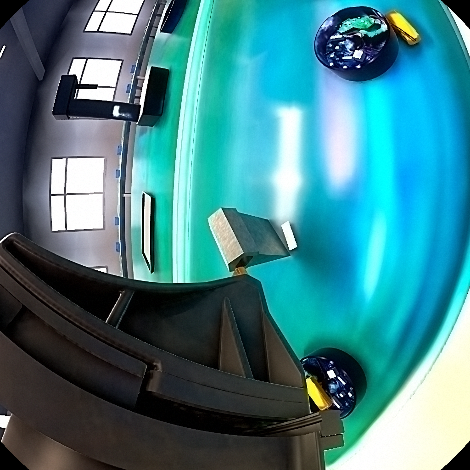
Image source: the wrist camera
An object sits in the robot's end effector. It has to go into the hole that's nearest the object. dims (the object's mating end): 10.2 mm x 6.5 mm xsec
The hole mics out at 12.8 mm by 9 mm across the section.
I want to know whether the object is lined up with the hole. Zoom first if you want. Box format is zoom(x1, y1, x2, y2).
zoom(190, 220, 290, 320)
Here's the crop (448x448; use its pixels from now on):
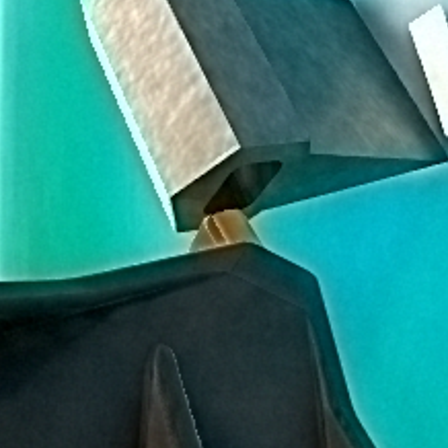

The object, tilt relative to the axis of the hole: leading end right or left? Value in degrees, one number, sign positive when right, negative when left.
-6

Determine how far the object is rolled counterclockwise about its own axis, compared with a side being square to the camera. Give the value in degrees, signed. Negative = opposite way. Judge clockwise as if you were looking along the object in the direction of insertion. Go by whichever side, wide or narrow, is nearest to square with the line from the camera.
-34
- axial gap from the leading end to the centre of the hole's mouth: 3.3 mm
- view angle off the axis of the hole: 66 degrees
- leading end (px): (210,227)
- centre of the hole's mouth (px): (242,188)
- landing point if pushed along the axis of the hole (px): (201,208)

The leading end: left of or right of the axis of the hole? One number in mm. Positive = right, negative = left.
-6.4

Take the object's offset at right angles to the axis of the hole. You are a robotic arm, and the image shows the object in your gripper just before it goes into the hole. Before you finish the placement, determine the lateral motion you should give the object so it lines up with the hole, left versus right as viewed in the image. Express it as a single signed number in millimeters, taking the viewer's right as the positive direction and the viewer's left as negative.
+6.4 mm
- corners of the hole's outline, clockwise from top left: (236,164), (288,159), (247,209), (197,216)
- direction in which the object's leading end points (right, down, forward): [-0.47, -0.71, 0.53]
